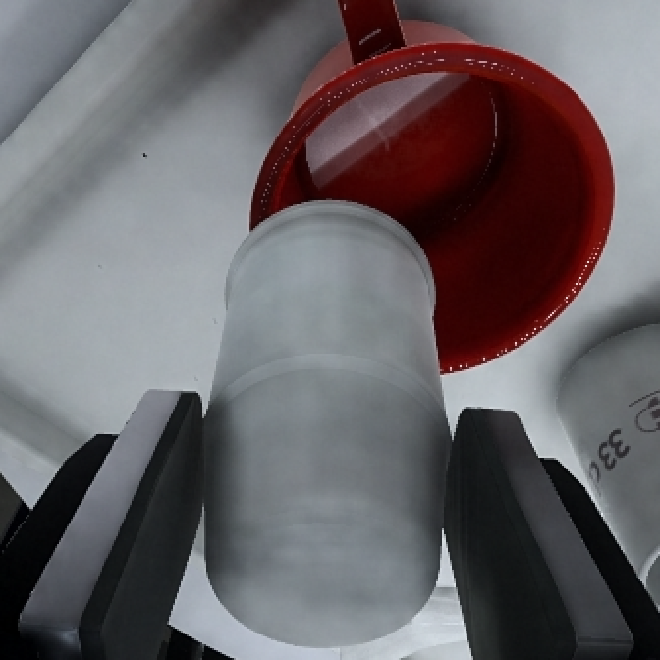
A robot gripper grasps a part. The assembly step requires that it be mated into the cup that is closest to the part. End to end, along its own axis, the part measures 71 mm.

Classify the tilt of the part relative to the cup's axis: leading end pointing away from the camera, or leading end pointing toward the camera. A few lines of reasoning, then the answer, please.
If it were straight, the part would be seen about 32° from end-on
It's seen about 29° from end-on
Its rear end leans 32 - 29 = 3° toward the camera, so its leading end points away from the camera
Answer: away
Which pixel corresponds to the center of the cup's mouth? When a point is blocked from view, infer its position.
(429, 245)
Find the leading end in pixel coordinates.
(329, 300)
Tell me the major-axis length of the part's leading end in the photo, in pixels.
208
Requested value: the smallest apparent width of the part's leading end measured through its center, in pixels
182
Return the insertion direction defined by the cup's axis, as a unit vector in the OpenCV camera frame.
[0.01, -0.60, 0.80]
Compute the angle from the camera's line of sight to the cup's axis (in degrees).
28
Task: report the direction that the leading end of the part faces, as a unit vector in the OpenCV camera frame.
[0.02, -0.56, 0.83]
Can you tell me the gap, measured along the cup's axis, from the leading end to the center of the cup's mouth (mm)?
26.4
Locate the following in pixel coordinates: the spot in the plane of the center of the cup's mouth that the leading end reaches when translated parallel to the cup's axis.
(330, 245)
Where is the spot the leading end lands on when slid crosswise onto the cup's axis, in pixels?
(445, 300)
